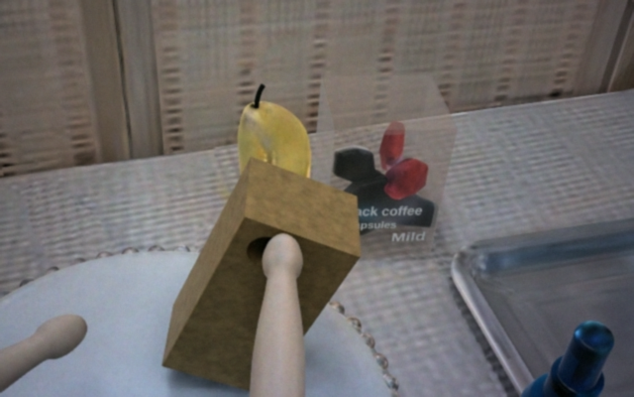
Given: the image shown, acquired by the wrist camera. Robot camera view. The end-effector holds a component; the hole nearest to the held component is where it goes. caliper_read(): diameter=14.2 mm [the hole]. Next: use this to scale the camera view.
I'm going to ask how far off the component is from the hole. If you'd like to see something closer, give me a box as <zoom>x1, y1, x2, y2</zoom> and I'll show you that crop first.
<zoom>220, 180, 400, 360</zoom>
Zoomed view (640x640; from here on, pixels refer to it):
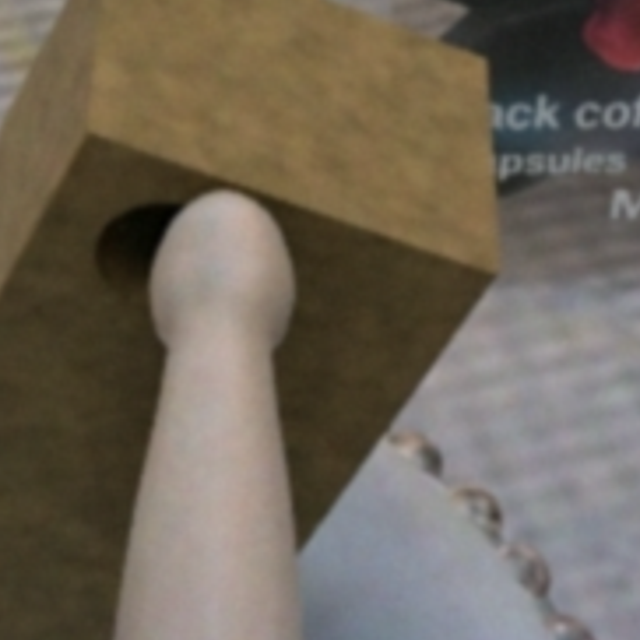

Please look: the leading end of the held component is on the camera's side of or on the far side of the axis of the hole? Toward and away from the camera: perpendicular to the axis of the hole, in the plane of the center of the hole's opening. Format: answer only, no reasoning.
camera's side

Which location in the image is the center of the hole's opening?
x=167, y=256

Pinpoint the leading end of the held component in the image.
x=225, y=209

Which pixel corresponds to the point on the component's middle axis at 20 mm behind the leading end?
x=219, y=359

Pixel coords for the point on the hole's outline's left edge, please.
x=94, y=252

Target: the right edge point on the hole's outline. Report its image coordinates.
x=239, y=260

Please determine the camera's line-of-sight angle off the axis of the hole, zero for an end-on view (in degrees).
44

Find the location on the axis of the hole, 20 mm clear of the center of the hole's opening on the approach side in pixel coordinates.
x=157, y=405

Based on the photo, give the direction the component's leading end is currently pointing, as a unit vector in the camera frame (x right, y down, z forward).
[-0.01, -0.64, 0.77]

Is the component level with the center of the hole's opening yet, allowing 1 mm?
yes

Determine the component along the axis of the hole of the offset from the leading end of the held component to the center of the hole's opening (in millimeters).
0.7

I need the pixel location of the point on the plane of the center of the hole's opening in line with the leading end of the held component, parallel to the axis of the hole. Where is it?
x=225, y=204

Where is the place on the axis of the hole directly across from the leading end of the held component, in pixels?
x=166, y=261
